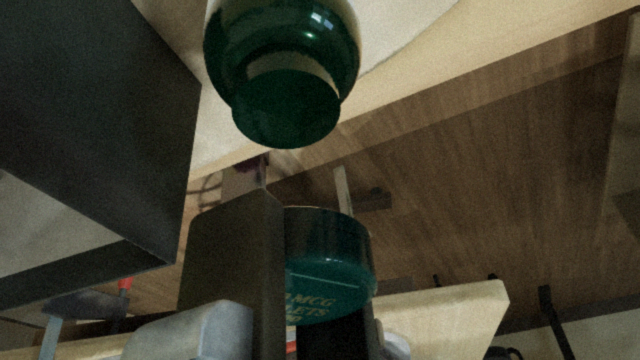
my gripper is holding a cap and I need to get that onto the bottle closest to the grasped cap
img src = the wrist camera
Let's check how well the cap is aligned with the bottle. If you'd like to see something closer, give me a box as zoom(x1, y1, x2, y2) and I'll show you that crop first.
zoom(140, 0, 490, 350)
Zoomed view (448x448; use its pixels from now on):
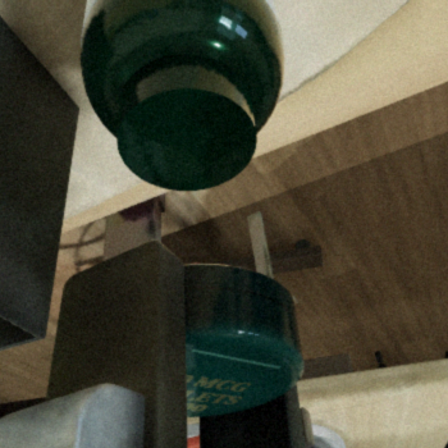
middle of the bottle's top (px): [187, 145]
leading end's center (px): [196, 317]
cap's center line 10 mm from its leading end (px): [199, 363]
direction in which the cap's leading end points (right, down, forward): [-0.08, -0.79, 0.61]
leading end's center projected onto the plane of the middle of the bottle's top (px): [191, 190]
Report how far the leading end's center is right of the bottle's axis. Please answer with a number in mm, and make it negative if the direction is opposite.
0
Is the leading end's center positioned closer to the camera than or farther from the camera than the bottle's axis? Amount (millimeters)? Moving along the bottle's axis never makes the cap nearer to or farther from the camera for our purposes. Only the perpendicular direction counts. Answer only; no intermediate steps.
farther, 15 mm
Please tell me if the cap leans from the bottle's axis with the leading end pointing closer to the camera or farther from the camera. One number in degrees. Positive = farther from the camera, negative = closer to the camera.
+1
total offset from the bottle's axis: 15 mm
